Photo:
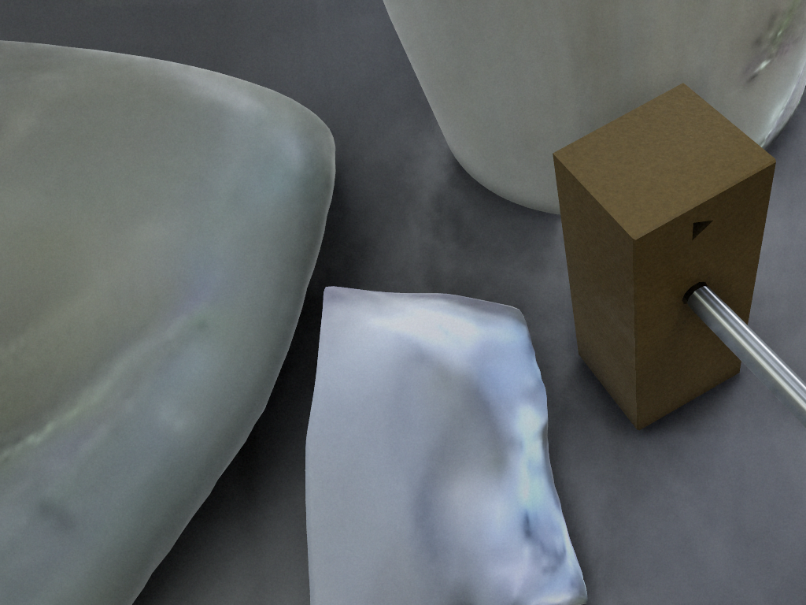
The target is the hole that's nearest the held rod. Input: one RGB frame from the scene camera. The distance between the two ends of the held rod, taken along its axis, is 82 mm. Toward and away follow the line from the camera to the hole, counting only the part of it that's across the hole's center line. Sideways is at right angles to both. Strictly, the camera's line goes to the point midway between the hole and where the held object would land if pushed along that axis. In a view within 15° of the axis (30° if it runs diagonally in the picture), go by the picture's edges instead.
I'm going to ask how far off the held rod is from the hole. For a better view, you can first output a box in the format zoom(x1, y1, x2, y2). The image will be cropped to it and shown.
zoom(640, 240, 800, 400)
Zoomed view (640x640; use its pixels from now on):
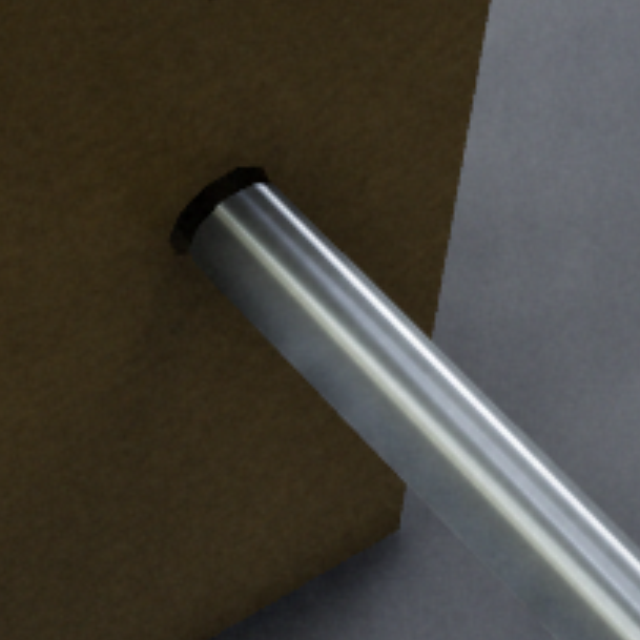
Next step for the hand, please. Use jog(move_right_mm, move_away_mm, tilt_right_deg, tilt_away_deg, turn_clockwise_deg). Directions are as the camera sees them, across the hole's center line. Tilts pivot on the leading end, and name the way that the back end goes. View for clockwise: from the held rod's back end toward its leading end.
jog(-0.1, -0.4, -1, 1, 0)
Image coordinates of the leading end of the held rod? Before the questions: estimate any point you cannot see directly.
x=234, y=224
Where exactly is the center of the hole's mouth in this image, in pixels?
x=219, y=210
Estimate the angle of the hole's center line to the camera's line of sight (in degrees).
64.2°
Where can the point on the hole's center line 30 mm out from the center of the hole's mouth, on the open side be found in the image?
x=617, y=629
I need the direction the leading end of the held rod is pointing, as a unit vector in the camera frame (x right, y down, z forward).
[-0.43, -0.66, 0.62]
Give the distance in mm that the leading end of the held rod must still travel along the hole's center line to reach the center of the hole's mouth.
1.0 mm
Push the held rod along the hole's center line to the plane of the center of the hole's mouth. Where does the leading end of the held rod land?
x=222, y=212
